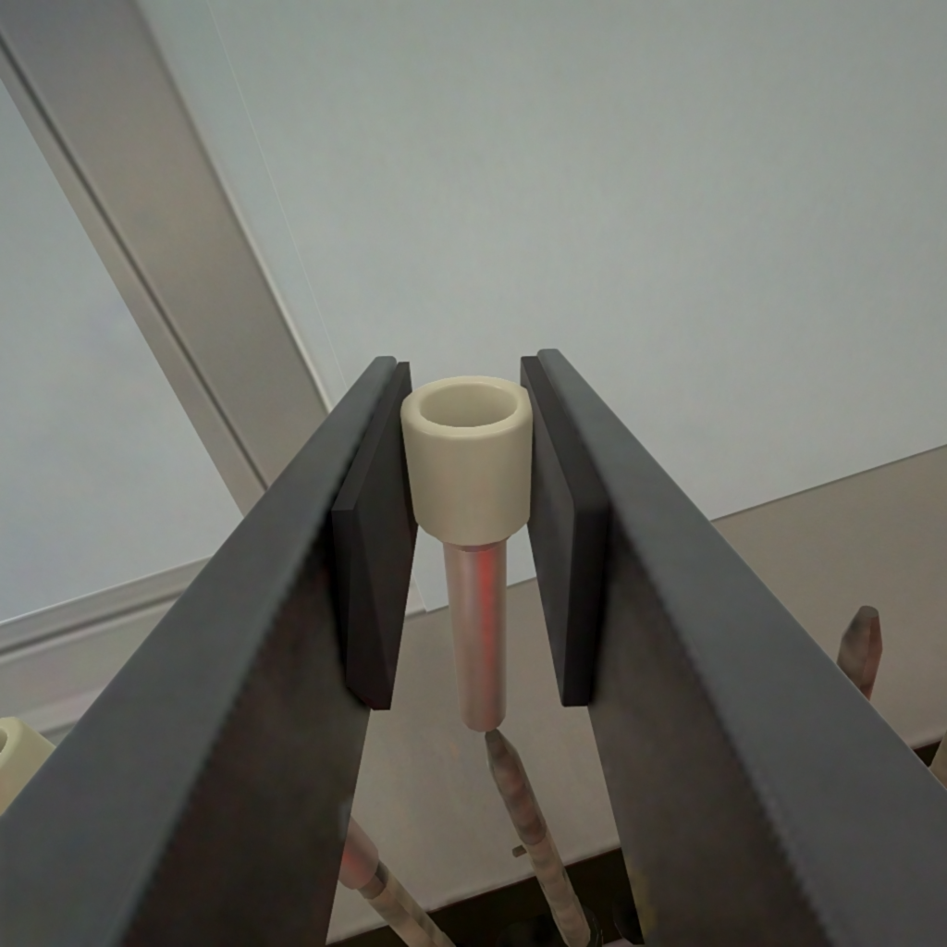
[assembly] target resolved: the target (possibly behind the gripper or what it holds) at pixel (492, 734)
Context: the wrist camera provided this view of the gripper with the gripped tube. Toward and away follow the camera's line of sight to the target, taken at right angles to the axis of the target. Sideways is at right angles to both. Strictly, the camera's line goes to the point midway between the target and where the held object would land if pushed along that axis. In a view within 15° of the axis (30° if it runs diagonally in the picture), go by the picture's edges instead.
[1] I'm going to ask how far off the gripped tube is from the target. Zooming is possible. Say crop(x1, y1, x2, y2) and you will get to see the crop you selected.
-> crop(390, 600, 540, 750)
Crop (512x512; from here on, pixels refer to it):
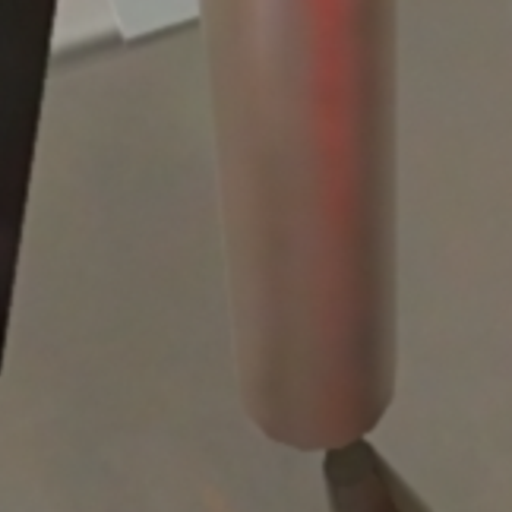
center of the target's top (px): (349, 460)
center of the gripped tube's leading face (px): (316, 371)
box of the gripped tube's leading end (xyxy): [235, 297, 396, 450]
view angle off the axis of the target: 32°
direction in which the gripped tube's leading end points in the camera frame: [0.04, 0.83, 0.56]
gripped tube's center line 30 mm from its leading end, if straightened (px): (204, 107)
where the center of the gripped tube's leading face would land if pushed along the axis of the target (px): (333, 413)

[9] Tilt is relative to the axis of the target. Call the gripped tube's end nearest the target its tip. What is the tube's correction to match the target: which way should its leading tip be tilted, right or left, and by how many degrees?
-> Right, 11 degrees

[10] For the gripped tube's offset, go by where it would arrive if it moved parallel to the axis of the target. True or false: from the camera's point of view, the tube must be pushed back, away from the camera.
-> False

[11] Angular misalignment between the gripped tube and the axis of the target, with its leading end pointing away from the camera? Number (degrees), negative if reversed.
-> 7

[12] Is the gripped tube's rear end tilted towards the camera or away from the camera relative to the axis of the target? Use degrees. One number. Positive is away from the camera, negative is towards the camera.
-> -7
